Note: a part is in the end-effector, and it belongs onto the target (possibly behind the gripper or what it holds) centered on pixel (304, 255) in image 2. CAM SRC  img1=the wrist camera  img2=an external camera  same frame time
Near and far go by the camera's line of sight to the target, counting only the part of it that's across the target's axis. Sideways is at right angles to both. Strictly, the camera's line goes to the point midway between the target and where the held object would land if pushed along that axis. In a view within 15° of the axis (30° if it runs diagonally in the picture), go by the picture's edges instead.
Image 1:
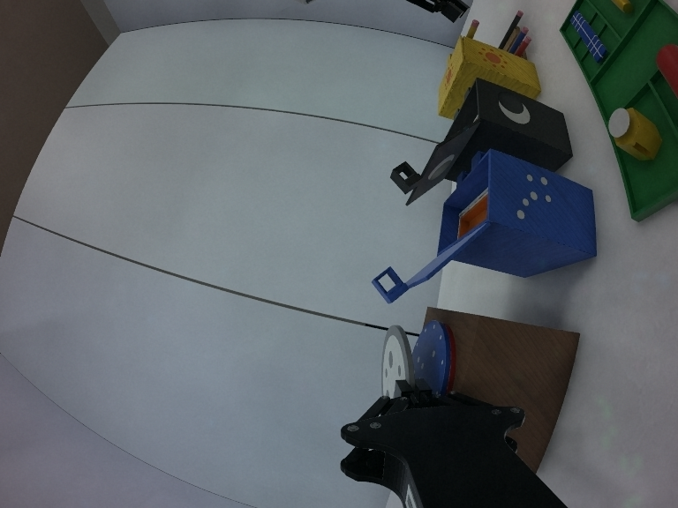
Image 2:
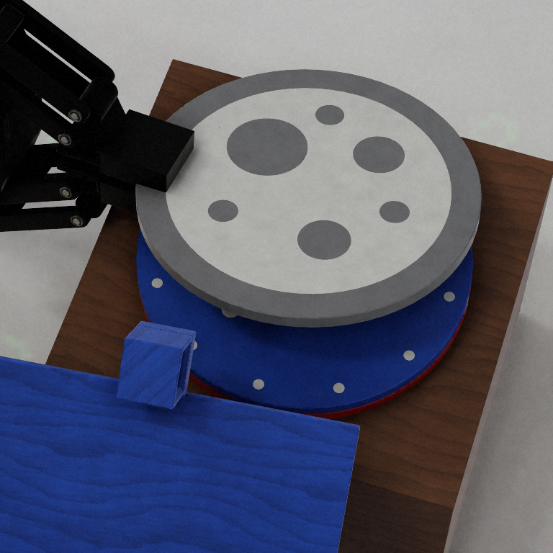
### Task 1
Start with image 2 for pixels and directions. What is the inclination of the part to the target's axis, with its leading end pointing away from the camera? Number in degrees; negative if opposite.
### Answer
-13

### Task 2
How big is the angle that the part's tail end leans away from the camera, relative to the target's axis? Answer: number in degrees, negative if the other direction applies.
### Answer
+13

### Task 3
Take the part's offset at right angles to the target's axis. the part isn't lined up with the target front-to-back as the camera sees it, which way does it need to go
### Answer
forward, toward the camera

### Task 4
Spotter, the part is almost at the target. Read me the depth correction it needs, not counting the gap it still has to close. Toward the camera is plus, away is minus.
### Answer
+8 mm
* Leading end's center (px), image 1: (397, 383)
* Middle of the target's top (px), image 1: (421, 377)
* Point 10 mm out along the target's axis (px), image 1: (409, 375)
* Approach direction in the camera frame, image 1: [0.97, 0.22, -0.04]
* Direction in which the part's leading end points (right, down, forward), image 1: [1.00, 0.02, 0.05]
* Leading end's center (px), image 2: (308, 196)
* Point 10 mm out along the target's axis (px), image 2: (305, 237)
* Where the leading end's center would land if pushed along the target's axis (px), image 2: (306, 230)
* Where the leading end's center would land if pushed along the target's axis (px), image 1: (419, 386)
